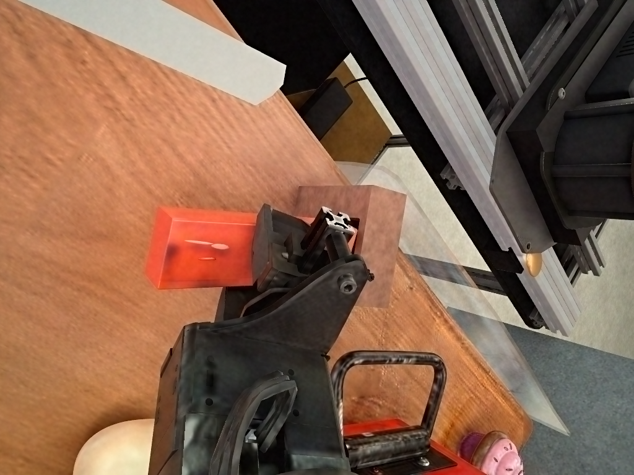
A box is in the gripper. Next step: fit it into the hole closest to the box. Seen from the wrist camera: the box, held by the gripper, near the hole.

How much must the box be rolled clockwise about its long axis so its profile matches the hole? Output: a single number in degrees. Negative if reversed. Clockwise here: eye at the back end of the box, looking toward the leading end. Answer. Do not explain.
-16
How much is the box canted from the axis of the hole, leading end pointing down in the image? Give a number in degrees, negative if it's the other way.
-5
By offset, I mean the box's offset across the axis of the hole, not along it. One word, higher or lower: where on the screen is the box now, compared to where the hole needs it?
lower
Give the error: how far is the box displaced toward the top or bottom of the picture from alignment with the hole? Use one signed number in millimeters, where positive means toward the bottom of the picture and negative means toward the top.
+2 mm
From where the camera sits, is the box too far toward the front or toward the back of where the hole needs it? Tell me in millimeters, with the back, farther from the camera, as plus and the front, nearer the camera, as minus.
-2 mm
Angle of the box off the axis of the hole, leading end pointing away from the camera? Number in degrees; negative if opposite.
6
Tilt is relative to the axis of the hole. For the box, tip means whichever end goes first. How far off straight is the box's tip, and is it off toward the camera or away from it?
6°, away from the camera
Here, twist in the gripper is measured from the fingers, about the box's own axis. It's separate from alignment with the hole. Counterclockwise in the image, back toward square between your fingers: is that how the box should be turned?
No
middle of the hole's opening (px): (343, 247)
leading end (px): (341, 250)
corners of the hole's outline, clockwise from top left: (338, 216), (360, 218), (349, 280), (328, 275)
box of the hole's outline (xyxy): [328, 216, 360, 280]
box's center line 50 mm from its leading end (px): (257, 246)
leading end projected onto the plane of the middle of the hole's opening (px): (345, 251)
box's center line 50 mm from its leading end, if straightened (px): (252, 235)
